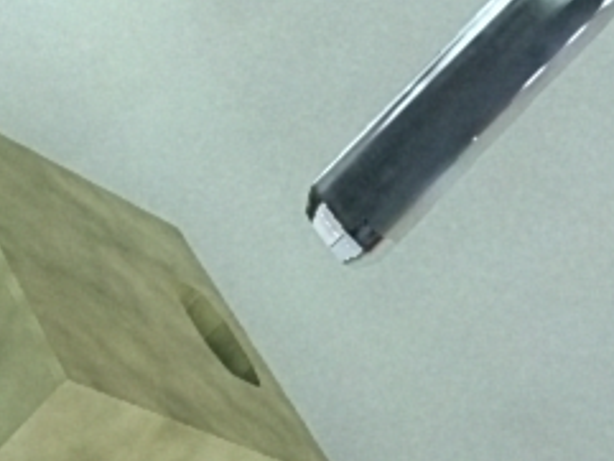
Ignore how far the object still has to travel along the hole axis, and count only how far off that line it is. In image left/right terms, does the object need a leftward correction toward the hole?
Yes
